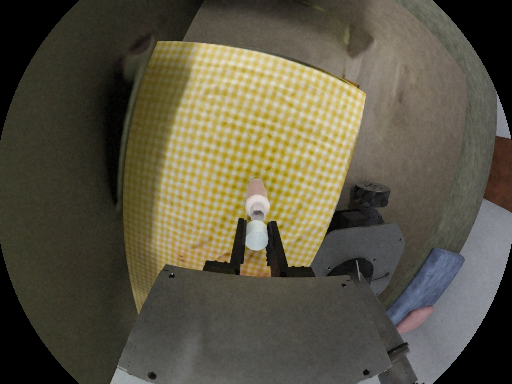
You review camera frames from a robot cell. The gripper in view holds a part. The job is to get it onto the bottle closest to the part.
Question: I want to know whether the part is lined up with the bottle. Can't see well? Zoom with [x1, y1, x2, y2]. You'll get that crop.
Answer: [200, 160, 300, 260]
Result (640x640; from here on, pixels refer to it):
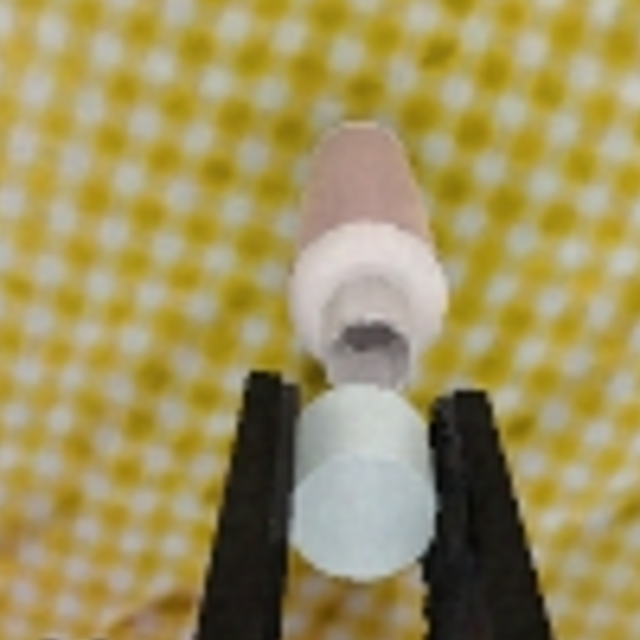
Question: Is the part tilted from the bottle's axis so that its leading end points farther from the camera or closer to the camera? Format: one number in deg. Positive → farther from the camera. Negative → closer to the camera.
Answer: 0
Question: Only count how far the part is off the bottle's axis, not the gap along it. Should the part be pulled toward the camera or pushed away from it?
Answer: pulled
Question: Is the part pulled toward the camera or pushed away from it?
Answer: pushed
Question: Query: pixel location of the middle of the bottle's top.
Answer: (370,358)
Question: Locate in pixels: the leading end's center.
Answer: (359,445)
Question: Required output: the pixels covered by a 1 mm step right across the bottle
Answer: 4.8
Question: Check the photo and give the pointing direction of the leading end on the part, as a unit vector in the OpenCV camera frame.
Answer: [-0.02, -0.30, 0.95]
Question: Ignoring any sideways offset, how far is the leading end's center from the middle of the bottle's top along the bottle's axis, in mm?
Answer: Unclear from this far: about 9 to 34 mm. A closer look would settle it.
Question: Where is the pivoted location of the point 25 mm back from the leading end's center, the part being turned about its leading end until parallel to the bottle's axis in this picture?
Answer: (360,517)
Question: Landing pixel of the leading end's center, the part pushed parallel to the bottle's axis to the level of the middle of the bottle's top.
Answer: (357,379)
